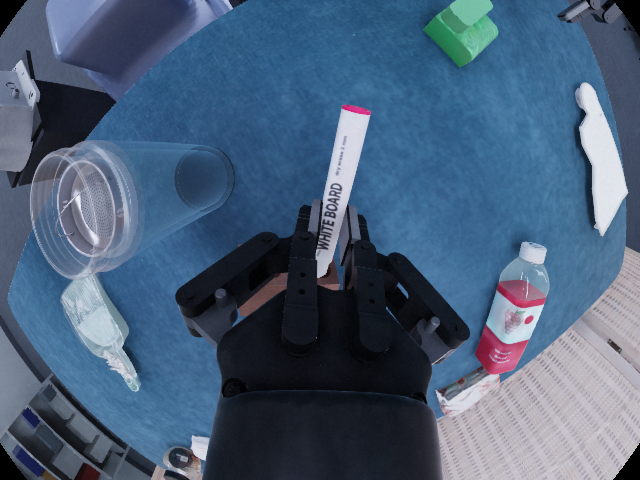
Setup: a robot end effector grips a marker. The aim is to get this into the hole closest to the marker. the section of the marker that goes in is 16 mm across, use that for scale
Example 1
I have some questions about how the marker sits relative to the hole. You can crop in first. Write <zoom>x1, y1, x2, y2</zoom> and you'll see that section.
<zoom>260, 220, 360, 320</zoom>
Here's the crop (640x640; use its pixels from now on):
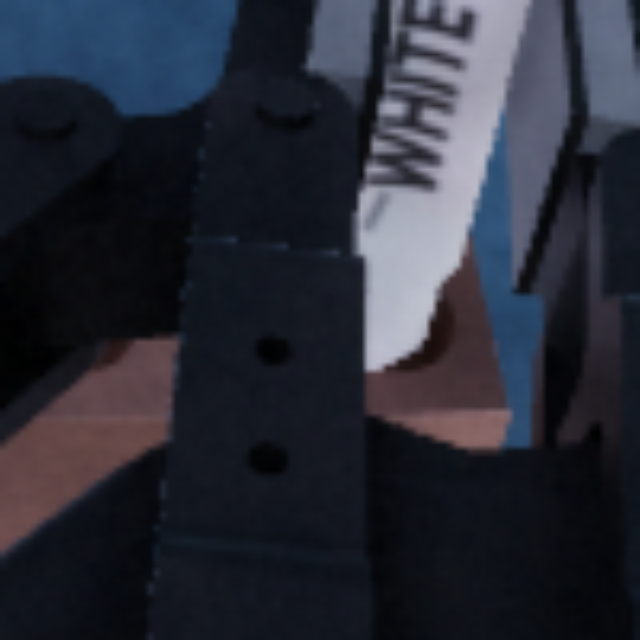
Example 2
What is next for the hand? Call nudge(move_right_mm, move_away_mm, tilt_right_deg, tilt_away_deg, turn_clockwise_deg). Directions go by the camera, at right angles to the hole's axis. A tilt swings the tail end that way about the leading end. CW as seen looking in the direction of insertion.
nudge(1.9, 7.3, 0, -6, 0)
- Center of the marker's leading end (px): [366, 353]
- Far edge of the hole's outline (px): [401, 270]
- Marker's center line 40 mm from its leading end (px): [426, 101]
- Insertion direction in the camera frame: [-0.15, 0.71, 0.69]
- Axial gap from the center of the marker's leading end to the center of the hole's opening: 1.2 mm
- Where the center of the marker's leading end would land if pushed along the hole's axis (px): [365, 359]
